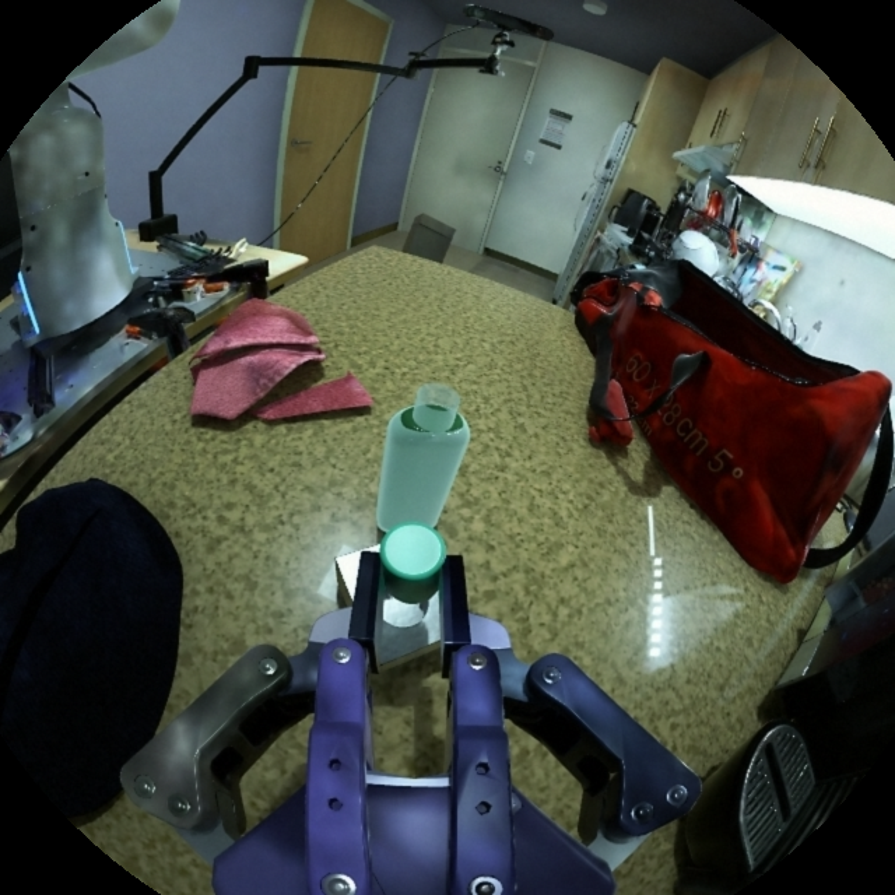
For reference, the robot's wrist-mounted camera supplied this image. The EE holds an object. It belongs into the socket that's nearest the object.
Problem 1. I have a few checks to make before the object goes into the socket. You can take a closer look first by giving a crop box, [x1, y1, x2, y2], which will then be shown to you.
[350, 520, 490, 660]
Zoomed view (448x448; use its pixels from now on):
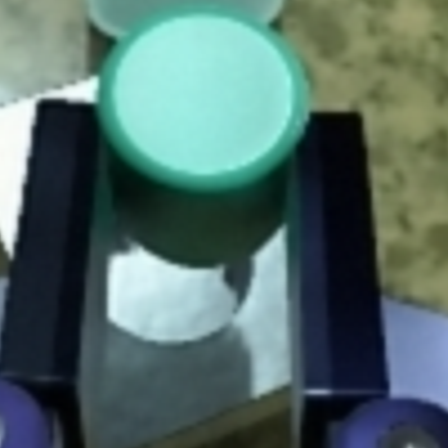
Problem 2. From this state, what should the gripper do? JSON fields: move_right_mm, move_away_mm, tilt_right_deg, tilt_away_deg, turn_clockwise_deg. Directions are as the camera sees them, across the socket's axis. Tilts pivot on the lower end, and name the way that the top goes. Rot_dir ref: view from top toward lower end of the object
{"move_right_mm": -0.6, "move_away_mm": 1.5, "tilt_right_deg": 8, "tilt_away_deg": 2, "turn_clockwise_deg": 0}
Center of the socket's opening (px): [167, 258]
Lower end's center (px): [201, 184]
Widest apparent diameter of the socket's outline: 176 px
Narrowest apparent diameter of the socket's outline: 160 px
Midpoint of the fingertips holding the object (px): [201, 164]
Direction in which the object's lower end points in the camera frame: [-0.08, 0.68, 0.73]
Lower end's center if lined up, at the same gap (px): [200, 172]
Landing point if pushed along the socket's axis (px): [167, 268]
